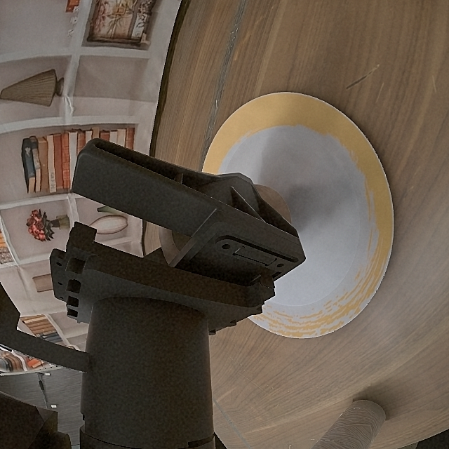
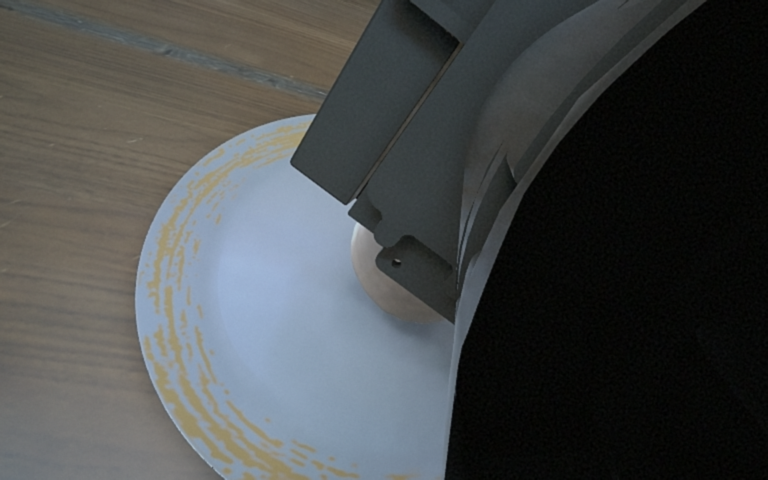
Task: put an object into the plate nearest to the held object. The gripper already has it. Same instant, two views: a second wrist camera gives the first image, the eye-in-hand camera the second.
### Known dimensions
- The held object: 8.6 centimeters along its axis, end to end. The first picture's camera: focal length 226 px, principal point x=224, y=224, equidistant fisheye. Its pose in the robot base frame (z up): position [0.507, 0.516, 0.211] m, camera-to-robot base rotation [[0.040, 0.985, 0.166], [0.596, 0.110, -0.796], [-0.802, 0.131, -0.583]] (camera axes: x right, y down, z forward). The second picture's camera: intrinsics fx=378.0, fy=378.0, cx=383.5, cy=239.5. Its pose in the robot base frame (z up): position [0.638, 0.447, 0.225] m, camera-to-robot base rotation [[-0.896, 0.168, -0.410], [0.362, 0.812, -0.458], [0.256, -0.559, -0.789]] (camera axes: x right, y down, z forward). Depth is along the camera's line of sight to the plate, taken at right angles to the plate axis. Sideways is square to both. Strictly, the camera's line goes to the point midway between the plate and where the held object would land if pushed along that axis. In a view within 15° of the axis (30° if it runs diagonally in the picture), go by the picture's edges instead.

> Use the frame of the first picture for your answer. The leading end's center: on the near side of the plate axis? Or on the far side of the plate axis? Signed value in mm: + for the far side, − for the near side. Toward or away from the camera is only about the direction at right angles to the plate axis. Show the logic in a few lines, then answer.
The first picture: leading end at x=258, y=223, plate at x=263, y=220
The second picture: leading end at x=412, y=258, plate at x=393, y=259
Let g be the gap along the axis, d the offset away from the first picture's camera, and s the offset downward in the first picture
s ≈ 2.0 mm
In the first picture it looks 5.0 mm out along the axis: 0.7 g + 0.71 d = 5.0
In the second picture it looks 9.0 mm across the axis (right is positive): -0.86 d - 0.51 s = 9.0
Solving: g = 19.0 mm, d = -11.7 mm
Answer: -11.7

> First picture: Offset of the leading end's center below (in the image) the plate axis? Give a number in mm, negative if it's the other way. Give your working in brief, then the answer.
Leading end at x=258, y=223, plate at x=263, y=220
Gap along the axis ≈ 19.0 mm
Pushed straight in, it lands at x=271, y=221
Its miss has a component of 1.9 px toward the bottom of the picture
Scale that way ≈ 0.99 px/mm
Offset = 1.9 / 0.99 = 1.9 mm
Answer: 1.9

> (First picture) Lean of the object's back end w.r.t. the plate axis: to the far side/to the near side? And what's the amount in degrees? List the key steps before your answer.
If it were straight, the object would be seen about 46° from end-on
It's seen about 35° from end-on
Its back end leans 46 - 35 = 11° to the near side, so its leading end points to the far side
Answer: near side, 11°

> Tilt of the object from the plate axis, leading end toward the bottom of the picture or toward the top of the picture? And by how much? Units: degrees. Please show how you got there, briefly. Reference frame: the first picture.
Leading end at x=258, y=223
10 mm back along its center line: x=251, y=224
If it were straight, that would be at x=250, y=224
The difference has a component of 0.4 px toward the top of the picture
At about 1.11 px/mm, that's 0.4 / 1.11 = 0.4 mm
Its back end leans asin(0.4 / 10) = 2° that way, so its leading end points toward the bottom of the picture
Answer: down, 2°

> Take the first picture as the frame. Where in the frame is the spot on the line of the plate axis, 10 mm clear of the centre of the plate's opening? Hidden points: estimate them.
x=256, y=221

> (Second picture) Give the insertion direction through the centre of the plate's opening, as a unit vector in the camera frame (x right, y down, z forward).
[-0.26, 0.56, 0.79]

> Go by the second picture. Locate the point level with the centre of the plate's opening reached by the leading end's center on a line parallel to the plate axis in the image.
x=402, y=275

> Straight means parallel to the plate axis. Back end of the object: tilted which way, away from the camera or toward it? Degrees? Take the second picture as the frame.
Toward the camera, 3°

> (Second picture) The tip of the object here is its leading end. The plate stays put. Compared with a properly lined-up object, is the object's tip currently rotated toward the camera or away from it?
The tip is rotated 3° away from the camera.

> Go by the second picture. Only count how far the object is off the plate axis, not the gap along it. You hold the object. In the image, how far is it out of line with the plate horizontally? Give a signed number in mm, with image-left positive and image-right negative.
-9.3 mm

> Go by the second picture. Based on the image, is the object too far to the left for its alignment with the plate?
No
